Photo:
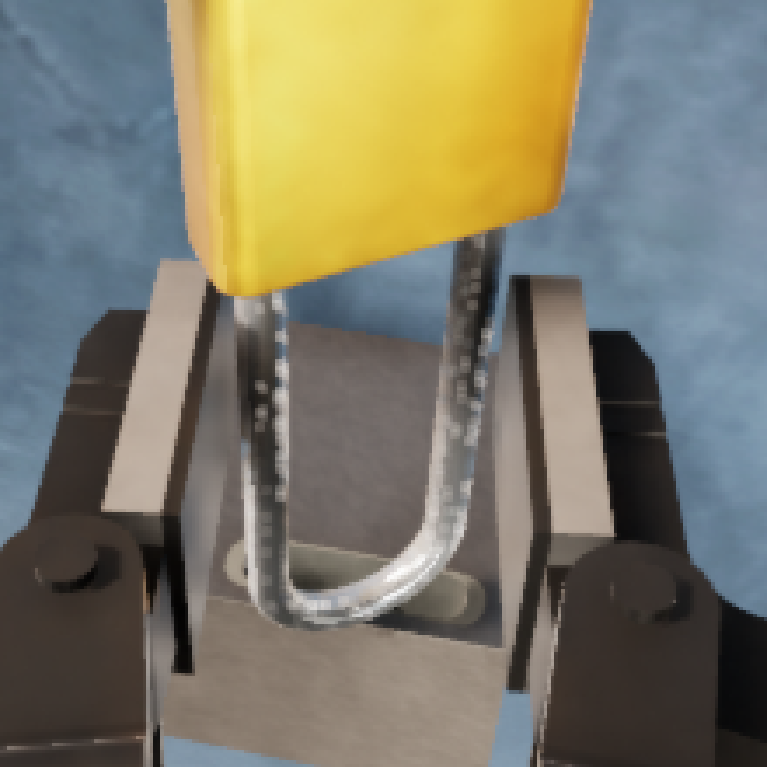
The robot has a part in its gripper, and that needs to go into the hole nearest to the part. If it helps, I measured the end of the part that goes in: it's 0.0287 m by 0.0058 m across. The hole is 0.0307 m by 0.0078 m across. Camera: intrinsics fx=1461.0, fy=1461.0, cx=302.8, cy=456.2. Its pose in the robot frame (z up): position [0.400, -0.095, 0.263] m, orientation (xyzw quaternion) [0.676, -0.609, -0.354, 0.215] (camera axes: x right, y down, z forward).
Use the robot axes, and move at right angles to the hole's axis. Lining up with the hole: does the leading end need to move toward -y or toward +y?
+y
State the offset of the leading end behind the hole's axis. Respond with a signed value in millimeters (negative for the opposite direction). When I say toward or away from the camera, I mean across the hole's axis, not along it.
-7.7
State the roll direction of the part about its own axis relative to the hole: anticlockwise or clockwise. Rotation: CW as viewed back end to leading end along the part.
Anticlockwise
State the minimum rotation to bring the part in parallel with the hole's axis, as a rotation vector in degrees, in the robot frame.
[0, 1, -1]
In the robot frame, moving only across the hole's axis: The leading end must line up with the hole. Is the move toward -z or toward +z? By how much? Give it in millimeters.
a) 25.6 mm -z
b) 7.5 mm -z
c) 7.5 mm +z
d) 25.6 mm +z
b
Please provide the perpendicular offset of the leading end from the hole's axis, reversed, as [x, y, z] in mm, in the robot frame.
[0.0, 1.5, -7.5]
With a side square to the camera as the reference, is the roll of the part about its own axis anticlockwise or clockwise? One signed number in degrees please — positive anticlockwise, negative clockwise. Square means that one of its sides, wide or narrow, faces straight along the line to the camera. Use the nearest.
25
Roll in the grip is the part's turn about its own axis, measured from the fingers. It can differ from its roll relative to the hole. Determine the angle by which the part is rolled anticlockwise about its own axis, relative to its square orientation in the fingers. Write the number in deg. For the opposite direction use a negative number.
26
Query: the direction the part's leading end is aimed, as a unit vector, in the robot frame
[-1.00, -0.02, -0.02]
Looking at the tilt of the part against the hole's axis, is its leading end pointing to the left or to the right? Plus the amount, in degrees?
Right, 1°
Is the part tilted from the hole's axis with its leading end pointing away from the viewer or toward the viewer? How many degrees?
Away, 1°
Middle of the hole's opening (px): [354, 578]
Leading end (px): [355, 615]
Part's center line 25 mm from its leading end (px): [358, 491]
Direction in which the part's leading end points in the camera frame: [0.01, 0.66, 0.75]
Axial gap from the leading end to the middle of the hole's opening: 2.3 mm
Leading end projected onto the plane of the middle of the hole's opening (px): [354, 625]
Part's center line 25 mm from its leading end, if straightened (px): [362, 489]
